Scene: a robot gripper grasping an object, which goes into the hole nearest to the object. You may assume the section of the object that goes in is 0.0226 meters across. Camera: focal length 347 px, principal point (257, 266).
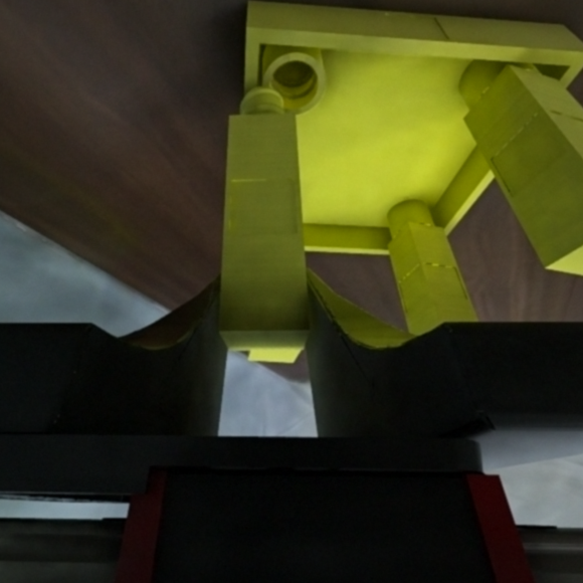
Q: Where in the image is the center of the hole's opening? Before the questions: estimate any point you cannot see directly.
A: (293, 86)

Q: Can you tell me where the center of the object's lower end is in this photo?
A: (263, 102)

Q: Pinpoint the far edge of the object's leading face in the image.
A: (264, 119)

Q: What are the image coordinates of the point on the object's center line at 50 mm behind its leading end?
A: (264, 179)

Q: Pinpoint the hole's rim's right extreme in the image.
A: (318, 84)

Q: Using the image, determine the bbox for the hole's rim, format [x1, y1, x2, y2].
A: [269, 60, 318, 109]

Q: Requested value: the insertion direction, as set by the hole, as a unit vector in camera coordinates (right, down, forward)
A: [0.01, -0.83, 0.56]

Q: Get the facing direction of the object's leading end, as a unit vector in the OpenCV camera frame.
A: [0.00, -0.90, 0.43]

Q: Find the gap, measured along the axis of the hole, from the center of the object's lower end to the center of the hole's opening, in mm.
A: 4 mm

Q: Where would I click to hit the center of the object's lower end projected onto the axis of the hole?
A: (294, 90)

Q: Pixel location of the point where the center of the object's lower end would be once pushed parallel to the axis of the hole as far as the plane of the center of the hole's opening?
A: (263, 98)

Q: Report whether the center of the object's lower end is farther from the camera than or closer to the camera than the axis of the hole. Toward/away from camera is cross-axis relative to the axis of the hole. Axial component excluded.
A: Farther

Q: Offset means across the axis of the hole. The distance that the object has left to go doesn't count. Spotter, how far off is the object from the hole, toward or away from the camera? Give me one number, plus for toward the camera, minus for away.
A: -5 mm

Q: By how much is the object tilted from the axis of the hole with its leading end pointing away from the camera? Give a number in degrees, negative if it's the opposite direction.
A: -8.7

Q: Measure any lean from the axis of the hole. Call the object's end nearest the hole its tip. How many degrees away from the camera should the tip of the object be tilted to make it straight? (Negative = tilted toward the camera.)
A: 8.7°

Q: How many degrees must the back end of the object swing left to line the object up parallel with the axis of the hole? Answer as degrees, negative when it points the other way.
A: -0.1
